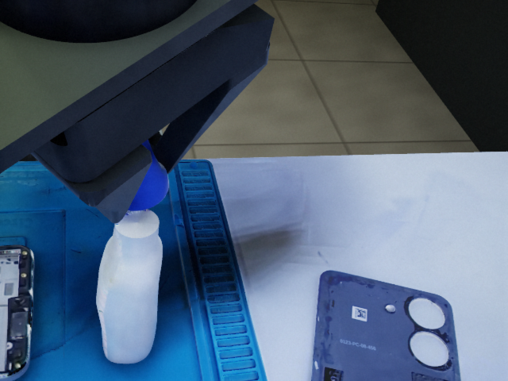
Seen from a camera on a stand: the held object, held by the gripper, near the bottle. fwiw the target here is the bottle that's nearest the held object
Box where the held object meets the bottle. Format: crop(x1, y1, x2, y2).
crop(90, 150, 200, 260)
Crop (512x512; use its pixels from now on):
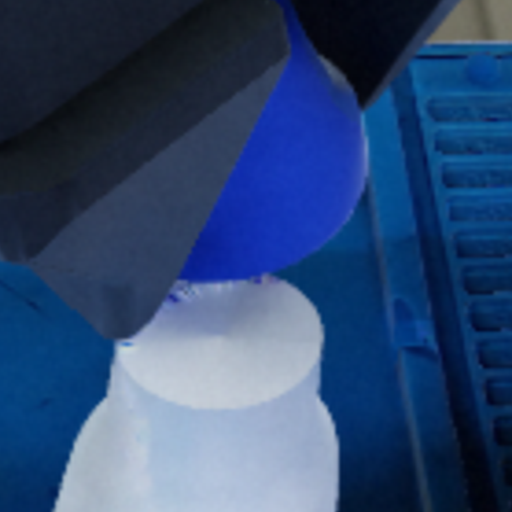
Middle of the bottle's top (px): (221, 337)
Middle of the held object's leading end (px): (232, 182)
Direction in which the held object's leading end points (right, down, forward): [0.00, 0.66, 0.75]
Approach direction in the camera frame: [-0.16, 0.73, 0.67]
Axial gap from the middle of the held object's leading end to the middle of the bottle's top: 18.5 mm
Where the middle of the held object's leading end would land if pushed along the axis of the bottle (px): (227, 337)
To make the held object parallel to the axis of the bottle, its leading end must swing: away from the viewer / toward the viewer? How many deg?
Toward, 5°
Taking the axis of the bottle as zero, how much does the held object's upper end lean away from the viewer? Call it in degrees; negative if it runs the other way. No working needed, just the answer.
-5
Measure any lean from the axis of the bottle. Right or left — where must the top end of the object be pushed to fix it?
It must be pushed to the right.
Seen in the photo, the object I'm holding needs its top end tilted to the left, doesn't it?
No
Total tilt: 11°
